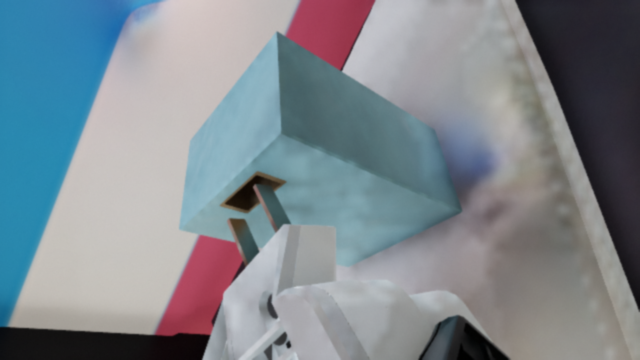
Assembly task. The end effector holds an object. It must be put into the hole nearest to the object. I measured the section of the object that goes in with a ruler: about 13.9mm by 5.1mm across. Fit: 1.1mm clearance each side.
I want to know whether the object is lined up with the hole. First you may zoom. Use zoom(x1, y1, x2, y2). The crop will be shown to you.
zoom(90, 60, 390, 360)
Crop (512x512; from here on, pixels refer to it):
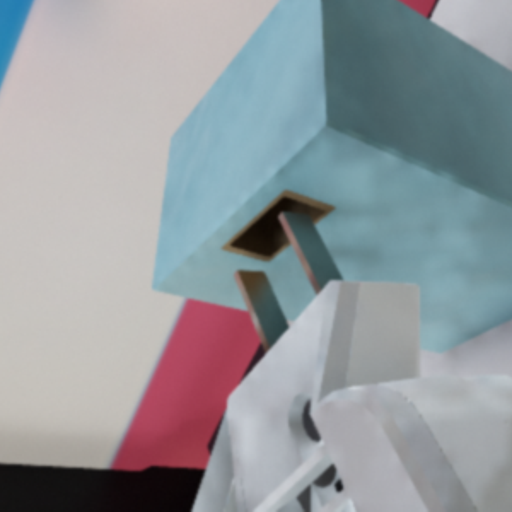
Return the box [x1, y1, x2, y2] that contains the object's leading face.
[232, 210, 309, 275]
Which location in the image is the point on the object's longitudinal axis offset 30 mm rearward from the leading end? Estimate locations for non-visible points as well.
[359, 434]
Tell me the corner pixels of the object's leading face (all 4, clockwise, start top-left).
[281, 210], [309, 214], [260, 275], [232, 274]
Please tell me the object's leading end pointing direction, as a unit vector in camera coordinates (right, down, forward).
[-0.45, -0.72, 0.52]
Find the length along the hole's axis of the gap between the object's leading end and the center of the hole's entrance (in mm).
4.1 mm
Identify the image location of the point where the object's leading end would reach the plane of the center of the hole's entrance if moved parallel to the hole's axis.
[270, 220]
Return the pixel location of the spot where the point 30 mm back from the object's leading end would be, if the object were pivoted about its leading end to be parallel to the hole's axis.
[267, 464]
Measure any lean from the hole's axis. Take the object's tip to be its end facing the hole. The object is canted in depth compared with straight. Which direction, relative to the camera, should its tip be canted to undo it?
Toward the camera
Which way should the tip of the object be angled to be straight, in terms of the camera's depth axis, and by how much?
Toward the camera, 6°
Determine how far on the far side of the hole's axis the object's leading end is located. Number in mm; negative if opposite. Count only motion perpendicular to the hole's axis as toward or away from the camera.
-2.3
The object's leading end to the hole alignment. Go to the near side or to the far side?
far side
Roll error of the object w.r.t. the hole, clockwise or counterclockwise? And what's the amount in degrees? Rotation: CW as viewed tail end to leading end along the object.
clockwise, 3°
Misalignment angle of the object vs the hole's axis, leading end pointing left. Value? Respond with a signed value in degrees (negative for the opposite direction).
21
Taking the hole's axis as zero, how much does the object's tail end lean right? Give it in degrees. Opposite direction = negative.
21
